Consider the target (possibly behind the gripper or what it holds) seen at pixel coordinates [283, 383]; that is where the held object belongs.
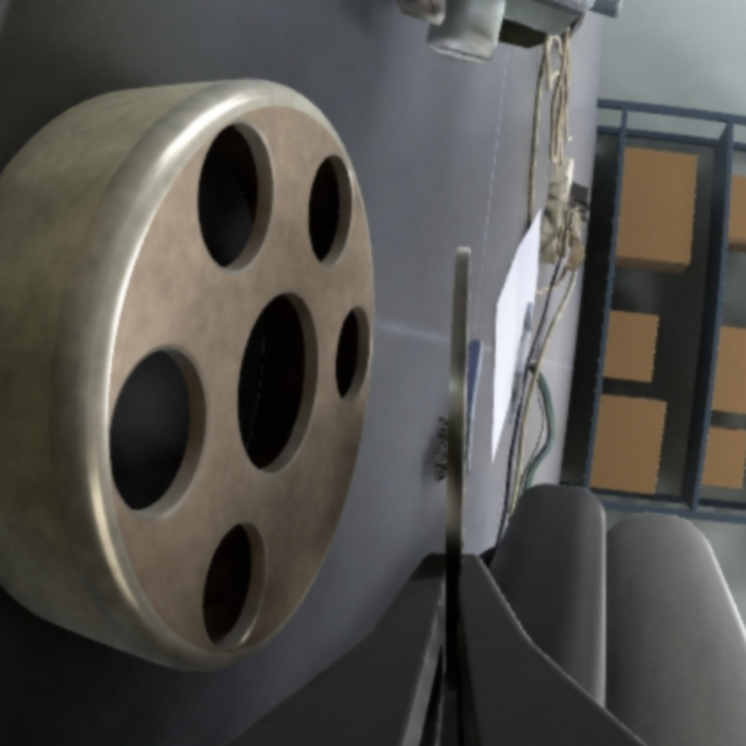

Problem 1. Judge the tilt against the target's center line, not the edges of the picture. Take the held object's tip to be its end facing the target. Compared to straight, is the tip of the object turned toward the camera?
Yes
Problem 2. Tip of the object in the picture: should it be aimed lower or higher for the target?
higher
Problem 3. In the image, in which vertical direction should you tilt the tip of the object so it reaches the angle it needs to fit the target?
Up
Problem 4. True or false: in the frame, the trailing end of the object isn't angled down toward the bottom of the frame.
True
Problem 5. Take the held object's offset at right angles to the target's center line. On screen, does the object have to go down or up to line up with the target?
Up
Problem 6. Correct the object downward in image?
No
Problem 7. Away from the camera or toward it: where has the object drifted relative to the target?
Away from it
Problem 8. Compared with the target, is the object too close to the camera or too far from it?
Too far
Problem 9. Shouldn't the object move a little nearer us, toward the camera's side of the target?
Yes
